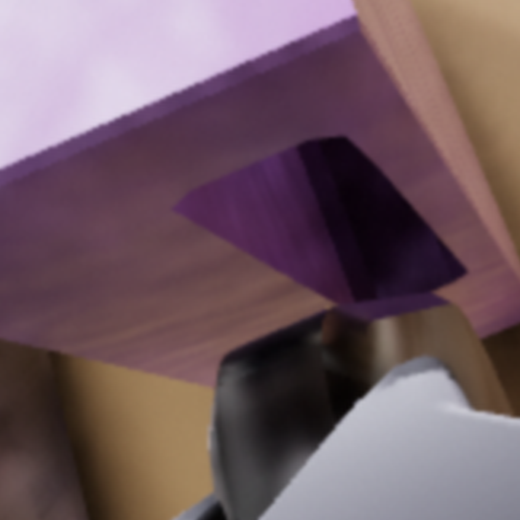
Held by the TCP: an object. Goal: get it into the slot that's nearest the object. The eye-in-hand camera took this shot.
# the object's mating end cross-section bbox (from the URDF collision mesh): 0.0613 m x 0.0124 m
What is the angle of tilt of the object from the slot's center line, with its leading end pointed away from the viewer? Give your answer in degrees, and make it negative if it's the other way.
-9.1
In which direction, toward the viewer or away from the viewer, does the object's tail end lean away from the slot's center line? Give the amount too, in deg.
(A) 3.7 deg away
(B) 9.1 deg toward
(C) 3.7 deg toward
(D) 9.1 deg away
D
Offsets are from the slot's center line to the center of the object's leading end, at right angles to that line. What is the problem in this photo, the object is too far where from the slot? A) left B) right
A
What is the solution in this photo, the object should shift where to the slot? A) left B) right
B
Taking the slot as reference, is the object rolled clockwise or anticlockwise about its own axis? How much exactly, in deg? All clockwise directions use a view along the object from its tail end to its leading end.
Anticlockwise, 3.7 deg
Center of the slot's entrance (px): [355, 248]
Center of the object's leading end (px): [347, 314]
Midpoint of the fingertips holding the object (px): [368, 491]
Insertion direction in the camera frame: [-0.36, -0.88, 0.32]
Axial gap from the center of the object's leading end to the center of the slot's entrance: 5.6 mm
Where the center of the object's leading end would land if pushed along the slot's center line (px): [325, 254]
